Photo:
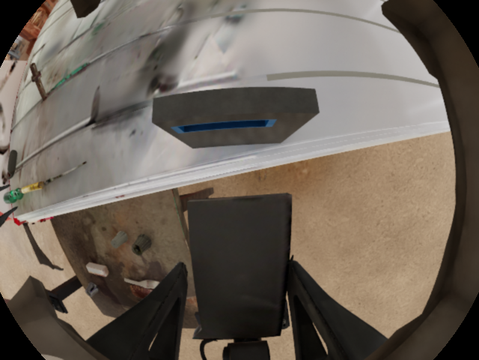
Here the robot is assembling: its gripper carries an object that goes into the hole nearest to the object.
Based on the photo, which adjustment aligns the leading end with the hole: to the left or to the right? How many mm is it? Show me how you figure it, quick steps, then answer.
Leading end at [239, 197], hole at [223, 125]
Gap along the axis ≈ 44.4 mm
Pushed straight in, it lands at [234, 111]
Its miss has a component of 11.3 px to the right
Scale that way ≈ 1.7 px/mm
Offset = 11.3 / 1.7 = 6.6 mm
Answer: Left, 6.6 mm
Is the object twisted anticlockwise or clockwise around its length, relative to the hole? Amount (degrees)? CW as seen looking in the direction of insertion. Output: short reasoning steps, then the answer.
Across its leading end, its midline runs from [189, 200] to [289, 193]
Matched to the hole, that would run from [189, 200] to [289, 193]
So it's rolled about 0°
Answer: 0 deg
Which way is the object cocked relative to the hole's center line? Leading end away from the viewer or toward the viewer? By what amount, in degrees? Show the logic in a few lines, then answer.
If it were straight, the object would be seen about 96° from end-on
It's seen about 97° from end-on
Its back end leans 97 - 96 = 1° away from the viewer, so its leading end points toward the viewer
Answer: Toward, 1 deg
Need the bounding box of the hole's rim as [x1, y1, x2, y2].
[177, 120, 269, 132]
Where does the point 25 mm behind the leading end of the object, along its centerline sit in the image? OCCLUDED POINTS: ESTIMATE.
[242, 243]
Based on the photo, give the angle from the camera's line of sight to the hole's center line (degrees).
73 deg
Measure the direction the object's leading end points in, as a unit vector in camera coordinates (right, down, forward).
[-0.07, -1.00, -0.03]
